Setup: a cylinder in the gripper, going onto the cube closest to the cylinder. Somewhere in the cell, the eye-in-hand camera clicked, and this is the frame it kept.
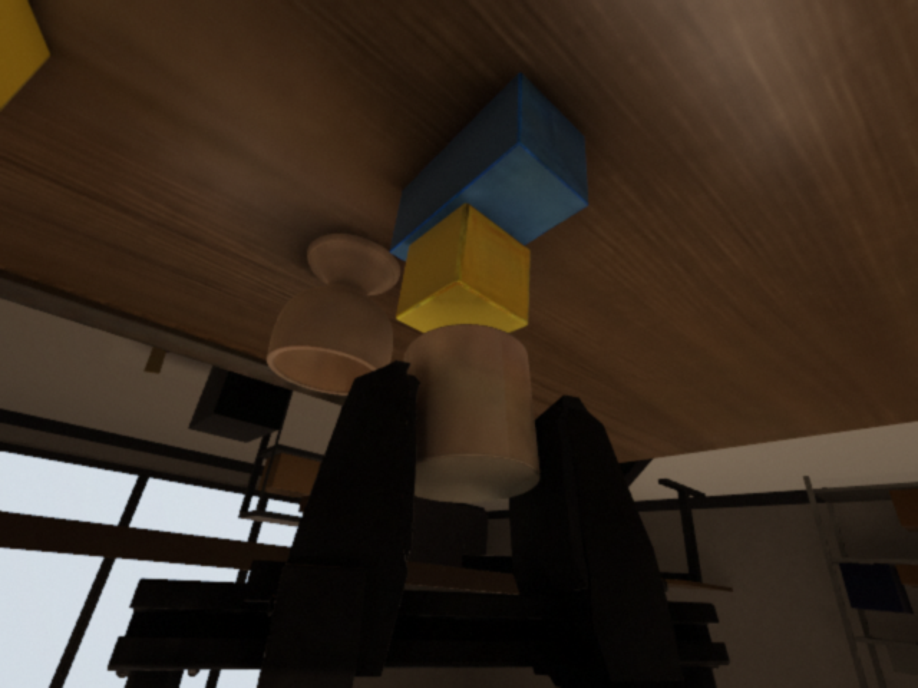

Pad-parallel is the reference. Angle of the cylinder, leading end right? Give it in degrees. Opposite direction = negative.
0
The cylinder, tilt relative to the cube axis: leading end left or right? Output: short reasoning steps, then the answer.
Leading end at [465, 360]
20 mm back along its center line: [466, 437]
If it were straight, that would be at [458, 440]
The difference has a component of 7.8 px right
At about 4.54 px/mm, that's 7.8 / 4.54 = 1.7 mm
Its rear end leans asin(1.7 / 20) = 5° that way, so its leading end points left
Final answer: left
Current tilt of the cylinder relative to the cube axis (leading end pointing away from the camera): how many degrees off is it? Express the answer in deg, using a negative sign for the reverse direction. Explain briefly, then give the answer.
If it were straight, the cylinder would be seen about 64° from end-on
It's seen about 57° from end-on
Its rear end leans 64 - 57 = 7° toward the camera, so its leading end points away from the camera
Final answer: +7
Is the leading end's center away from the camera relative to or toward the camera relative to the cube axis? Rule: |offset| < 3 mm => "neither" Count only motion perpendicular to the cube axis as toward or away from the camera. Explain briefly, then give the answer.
Leading end at [465, 360], cube at [461, 322]
Gap along the axis ≈ 21.0 mm
Pushed straight on, it lands at [472, 290]
Its miss has a component of 33.1 px toward the camera
Scale that way ≈ 1.92 px/mm
Offset = 33.1 / 1.92 = 17.2 mm
Final answer: toward
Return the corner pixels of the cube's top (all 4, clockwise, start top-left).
[393, 319], [457, 280], [530, 325], [463, 353]
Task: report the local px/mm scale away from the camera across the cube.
1.7
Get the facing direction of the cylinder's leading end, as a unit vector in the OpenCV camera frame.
[0.00, -0.82, 0.58]
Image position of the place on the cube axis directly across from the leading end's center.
[454, 386]
